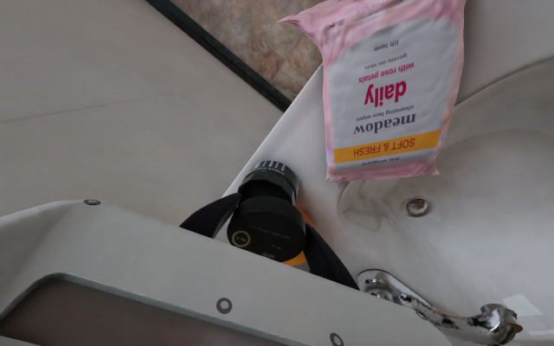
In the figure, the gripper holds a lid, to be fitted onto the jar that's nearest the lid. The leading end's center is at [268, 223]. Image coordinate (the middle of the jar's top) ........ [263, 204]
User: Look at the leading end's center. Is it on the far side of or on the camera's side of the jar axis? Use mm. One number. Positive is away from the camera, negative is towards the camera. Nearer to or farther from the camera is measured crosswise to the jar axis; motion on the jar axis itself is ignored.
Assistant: 2.5
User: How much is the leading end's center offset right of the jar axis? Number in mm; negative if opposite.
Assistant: 11.9
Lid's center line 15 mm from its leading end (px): [266, 236]
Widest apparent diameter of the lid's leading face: 73 px
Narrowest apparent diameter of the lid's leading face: 50 px
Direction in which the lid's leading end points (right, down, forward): [0.10, -0.52, 0.85]
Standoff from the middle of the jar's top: 21.5 mm
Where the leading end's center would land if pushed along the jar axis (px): [273, 209]
